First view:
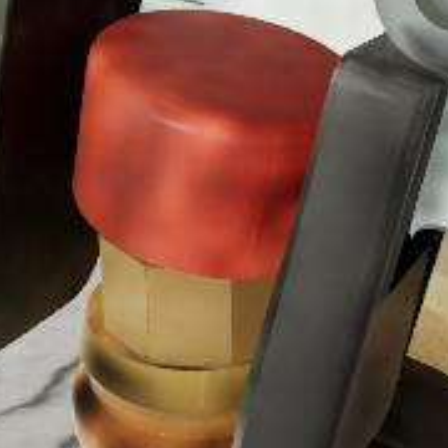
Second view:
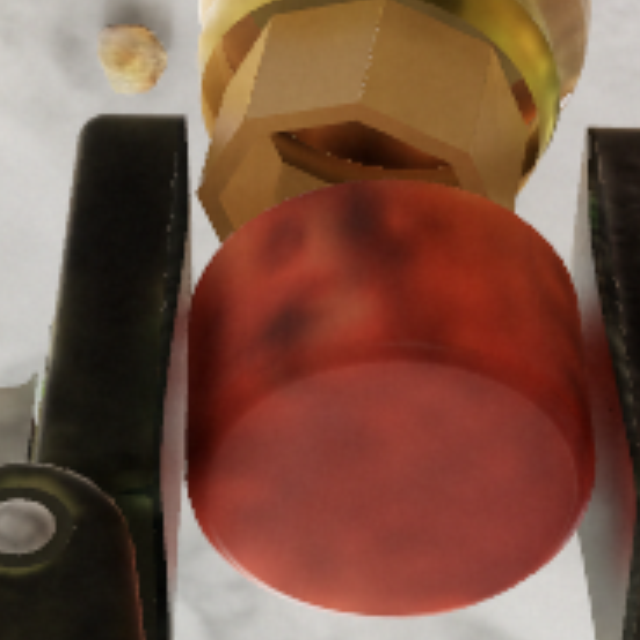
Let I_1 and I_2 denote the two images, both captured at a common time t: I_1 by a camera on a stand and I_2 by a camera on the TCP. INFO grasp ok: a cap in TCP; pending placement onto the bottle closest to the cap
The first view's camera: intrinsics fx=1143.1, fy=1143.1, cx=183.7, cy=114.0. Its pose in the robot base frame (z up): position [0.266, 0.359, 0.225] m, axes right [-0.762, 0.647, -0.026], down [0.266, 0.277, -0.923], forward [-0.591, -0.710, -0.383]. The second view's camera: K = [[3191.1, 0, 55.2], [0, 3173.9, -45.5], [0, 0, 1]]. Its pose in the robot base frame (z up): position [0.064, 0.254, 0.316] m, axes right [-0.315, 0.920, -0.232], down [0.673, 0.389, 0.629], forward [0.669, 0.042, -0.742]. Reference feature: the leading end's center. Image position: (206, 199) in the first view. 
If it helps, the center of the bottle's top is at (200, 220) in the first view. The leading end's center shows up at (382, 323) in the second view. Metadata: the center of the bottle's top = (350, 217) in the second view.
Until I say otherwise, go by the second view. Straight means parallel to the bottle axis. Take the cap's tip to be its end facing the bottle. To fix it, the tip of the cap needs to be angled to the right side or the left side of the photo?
It needs to be angled to the right side.

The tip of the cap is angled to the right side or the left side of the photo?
It is angled to the left side.

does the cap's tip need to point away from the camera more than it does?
no

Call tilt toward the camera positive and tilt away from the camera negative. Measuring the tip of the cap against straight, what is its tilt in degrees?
-3°

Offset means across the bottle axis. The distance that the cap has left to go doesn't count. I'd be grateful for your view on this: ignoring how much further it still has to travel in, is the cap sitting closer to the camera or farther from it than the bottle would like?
farther
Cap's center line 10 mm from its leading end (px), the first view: (226, 101)
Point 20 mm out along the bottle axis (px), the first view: (196, 21)
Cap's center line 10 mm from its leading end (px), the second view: (391, 442)
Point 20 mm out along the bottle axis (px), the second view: (294, 454)
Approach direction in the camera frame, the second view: [0.23, -0.63, 0.74]
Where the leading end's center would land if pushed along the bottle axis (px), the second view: (394, 270)
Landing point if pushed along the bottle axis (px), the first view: (207, 246)
